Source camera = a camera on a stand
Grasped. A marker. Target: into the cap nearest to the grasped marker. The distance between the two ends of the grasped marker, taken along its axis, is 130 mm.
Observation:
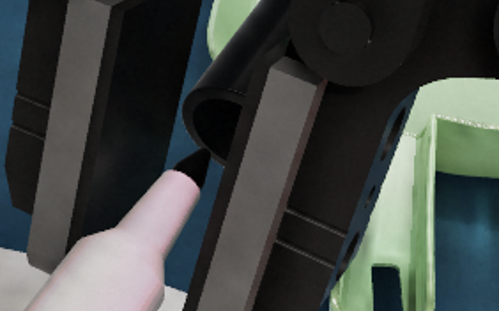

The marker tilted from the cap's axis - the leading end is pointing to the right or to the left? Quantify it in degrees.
Right, 1 degree
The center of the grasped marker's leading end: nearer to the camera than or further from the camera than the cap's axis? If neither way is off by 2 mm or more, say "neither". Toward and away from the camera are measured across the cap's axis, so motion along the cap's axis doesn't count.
Nearer
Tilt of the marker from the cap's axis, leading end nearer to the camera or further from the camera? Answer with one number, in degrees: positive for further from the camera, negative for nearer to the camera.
1
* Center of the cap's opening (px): (235, 134)
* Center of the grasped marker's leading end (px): (205, 152)
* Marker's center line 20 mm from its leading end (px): (118, 273)
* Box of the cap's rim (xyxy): [192, 98, 279, 169]
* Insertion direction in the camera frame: [0.50, -0.68, 0.53]
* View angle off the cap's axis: 55 degrees
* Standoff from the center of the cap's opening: 8.8 mm
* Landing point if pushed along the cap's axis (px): (238, 103)
